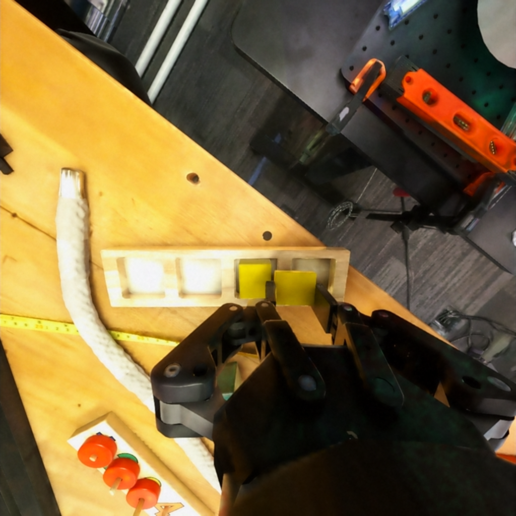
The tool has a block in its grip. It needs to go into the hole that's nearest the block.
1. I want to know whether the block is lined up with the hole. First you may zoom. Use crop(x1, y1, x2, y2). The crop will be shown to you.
crop(230, 220, 370, 360)
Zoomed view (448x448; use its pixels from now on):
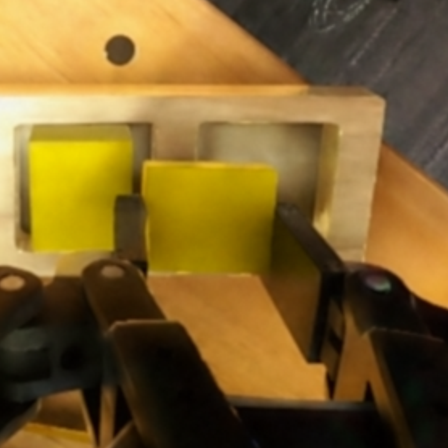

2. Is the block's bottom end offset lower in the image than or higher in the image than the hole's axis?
Lower

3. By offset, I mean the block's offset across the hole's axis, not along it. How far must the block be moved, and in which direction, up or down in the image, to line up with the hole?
1.1 mm up

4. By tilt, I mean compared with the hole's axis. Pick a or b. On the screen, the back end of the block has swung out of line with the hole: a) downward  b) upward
b

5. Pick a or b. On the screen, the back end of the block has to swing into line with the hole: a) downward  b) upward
a

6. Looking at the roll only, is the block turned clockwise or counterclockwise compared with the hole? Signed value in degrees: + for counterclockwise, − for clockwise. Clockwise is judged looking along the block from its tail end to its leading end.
-1

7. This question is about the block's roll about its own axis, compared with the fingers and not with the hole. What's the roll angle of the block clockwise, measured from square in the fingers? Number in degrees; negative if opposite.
-1
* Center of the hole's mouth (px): [263, 188]
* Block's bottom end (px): [201, 212]
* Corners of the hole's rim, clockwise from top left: [197, 121], [340, 122], [326, 251], [190, 251]
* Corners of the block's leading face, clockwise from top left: [141, 160], [266, 163], [261, 263], [138, 259]
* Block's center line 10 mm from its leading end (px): [208, 220]
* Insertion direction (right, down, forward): [-0.02, -0.24, 0.97]
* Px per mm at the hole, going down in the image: 3.4
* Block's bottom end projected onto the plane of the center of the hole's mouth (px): [192, 192]
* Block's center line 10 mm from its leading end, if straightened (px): [209, 227]
